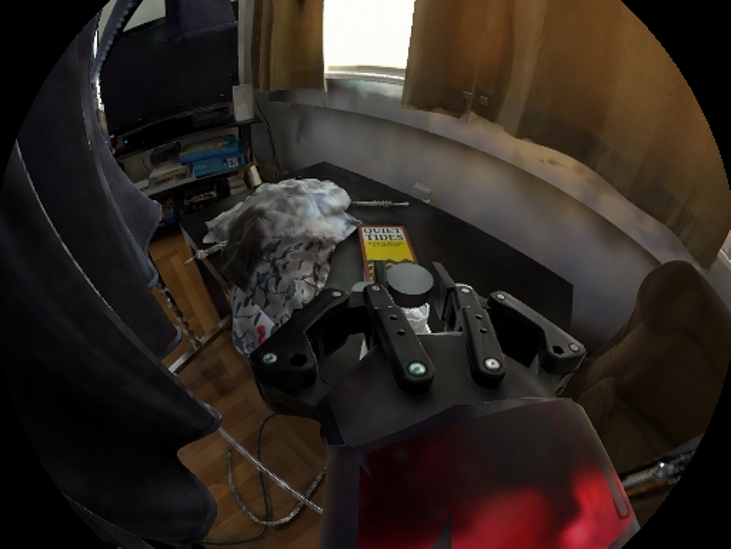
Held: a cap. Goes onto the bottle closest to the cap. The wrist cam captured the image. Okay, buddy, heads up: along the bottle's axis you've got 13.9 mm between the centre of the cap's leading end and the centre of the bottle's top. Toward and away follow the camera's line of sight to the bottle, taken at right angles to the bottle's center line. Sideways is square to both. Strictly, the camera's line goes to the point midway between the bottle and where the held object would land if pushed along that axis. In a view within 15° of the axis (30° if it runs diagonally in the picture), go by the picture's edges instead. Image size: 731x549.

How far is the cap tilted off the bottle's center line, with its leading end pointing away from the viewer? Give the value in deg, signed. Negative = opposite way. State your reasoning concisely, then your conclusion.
If it were straight, the cap would be seen about 44° from end-on
It's seen about 47° from end-on
Its rear end leans 47 - 44 = 3° away from the viewer, so its leading end points toward the viewer
Final answer: -3

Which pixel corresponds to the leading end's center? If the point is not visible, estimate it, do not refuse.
(407, 291)

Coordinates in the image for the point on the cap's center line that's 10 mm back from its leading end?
(409, 280)

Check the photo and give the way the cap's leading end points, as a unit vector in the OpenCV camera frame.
[-0.03, 0.77, 0.64]

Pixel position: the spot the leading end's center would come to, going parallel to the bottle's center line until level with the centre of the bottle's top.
(403, 305)

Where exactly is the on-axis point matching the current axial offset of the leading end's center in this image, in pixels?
(417, 294)
